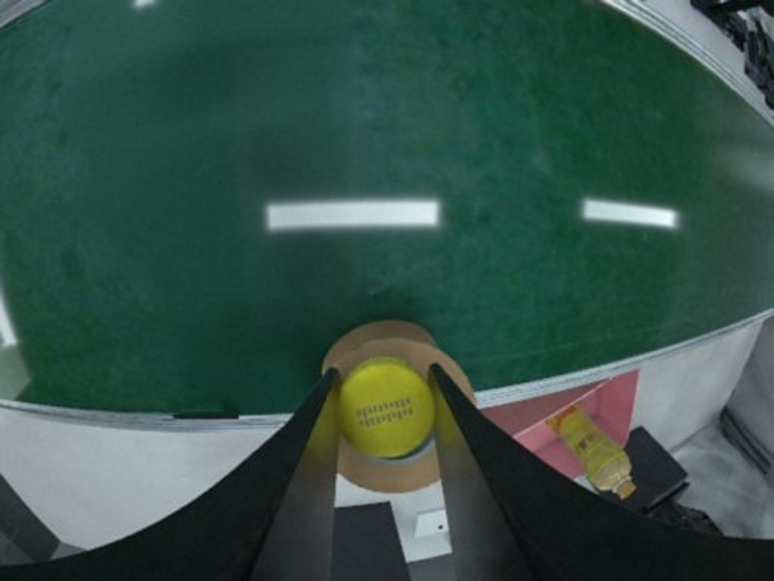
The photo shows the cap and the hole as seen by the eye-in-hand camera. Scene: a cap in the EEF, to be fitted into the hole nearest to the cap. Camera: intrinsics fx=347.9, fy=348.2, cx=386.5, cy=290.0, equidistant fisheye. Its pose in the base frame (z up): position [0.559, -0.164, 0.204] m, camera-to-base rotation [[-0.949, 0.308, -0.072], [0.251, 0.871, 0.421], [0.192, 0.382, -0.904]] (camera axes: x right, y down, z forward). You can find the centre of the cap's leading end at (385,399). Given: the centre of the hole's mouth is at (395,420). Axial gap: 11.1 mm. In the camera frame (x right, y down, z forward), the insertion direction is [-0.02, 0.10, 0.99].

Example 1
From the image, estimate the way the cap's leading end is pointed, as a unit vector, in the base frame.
[-0.03, 0.51, -0.86]
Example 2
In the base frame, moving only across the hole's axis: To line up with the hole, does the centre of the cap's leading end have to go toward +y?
yes
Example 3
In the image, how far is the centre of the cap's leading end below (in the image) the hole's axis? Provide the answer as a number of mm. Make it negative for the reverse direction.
-11.1
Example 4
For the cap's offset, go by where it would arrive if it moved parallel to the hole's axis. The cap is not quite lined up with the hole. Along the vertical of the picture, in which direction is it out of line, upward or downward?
Upward
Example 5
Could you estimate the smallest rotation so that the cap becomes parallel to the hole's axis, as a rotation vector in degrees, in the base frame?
[-1, -1, 0]
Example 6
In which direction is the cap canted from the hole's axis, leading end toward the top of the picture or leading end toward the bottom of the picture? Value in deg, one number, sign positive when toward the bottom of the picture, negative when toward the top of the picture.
0.5
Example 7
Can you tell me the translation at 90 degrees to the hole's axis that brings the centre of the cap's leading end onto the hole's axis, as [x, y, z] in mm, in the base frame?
[-0.5, 10.2, 5.9]
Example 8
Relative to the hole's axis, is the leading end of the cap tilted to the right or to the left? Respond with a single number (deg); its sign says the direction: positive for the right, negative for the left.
0.9
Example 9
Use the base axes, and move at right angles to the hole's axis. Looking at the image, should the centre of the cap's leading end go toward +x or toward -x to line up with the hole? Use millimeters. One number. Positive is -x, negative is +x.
0.5
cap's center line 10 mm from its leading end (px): (385,406)
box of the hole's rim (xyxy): [352, 379, 437, 459]
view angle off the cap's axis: 11.8°
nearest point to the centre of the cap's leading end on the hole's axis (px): (396,428)
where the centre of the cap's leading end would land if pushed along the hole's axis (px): (384,393)
